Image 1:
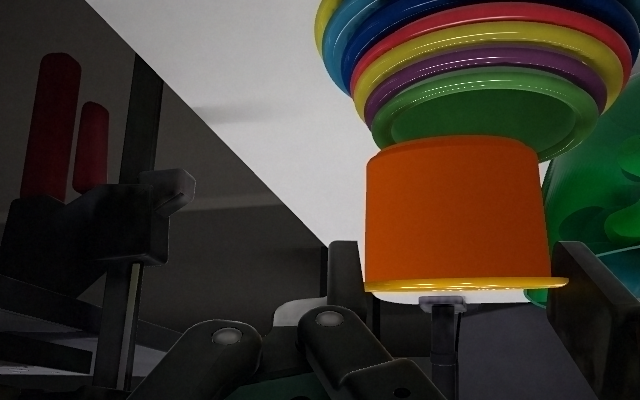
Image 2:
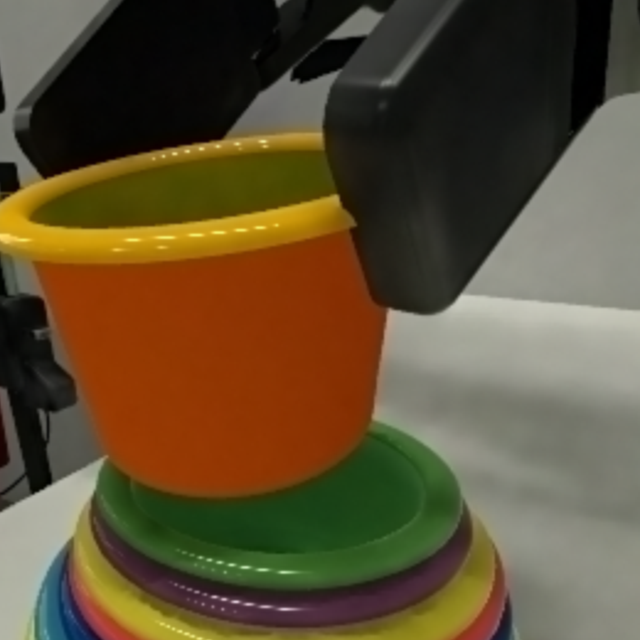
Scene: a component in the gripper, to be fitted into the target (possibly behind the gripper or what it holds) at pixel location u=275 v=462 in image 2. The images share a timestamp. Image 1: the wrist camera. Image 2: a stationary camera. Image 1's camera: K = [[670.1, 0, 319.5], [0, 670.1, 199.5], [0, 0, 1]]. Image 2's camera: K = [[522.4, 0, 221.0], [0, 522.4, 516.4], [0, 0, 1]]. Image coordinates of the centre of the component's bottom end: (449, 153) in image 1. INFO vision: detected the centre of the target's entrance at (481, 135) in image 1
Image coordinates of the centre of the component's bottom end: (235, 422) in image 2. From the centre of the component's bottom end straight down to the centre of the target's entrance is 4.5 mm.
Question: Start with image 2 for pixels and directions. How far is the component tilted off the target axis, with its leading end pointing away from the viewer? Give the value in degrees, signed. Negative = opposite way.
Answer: 10
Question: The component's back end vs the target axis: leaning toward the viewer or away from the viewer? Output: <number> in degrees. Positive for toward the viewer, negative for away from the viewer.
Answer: 10
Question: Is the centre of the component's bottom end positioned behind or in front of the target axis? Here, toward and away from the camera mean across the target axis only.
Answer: behind
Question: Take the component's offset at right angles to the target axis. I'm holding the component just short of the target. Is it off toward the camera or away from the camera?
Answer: It's off away from the camera.
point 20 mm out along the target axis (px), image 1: (485, 210)
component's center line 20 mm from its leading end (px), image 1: (453, 232)
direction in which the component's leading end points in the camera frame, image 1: [-0.02, -0.99, 0.15]
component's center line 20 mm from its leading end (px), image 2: (220, 294)
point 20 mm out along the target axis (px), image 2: (282, 329)
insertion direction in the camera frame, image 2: [0.00, 0.84, 0.54]
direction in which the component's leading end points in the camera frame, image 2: [0.11, 0.74, 0.67]
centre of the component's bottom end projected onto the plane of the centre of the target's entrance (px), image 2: (234, 448)
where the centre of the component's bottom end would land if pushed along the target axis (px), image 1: (448, 136)
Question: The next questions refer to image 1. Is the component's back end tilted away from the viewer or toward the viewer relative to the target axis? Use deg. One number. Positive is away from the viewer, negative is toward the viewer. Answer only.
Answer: 11
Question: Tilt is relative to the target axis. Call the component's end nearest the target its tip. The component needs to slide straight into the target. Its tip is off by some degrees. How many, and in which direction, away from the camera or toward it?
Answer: 11 degrees, toward the camera.
